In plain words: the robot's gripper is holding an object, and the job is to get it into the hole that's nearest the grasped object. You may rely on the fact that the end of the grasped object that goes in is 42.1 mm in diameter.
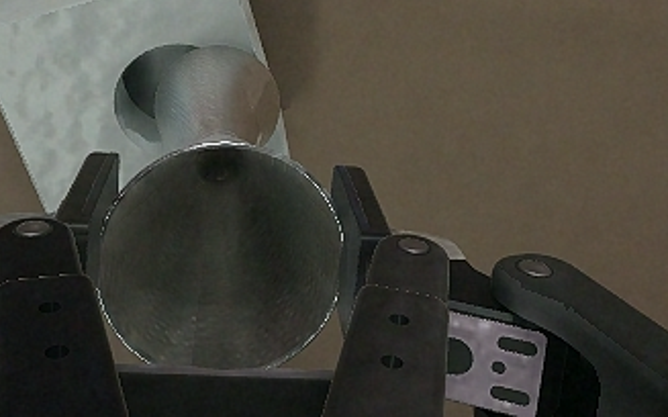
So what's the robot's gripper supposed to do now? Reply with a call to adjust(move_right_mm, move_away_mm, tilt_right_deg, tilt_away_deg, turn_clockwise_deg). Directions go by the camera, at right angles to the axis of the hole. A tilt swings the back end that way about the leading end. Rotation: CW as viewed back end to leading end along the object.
adjust(-13.3, 1.5, 0, 12, 0)
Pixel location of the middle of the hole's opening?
(178, 103)
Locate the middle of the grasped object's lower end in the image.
(217, 106)
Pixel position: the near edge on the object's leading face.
(220, 44)
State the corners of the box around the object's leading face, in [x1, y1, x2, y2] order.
[154, 44, 279, 166]
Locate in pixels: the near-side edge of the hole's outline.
(180, 43)
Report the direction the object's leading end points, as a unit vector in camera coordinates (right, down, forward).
[-0.11, -0.13, 0.98]
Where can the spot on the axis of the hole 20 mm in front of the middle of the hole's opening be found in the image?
(175, 130)
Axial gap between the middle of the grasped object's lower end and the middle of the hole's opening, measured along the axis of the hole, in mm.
4.6 mm
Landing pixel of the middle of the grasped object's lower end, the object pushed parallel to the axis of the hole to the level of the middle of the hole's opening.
(217, 100)
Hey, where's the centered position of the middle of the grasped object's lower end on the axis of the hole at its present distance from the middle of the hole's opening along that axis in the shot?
(177, 109)
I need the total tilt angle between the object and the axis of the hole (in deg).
12
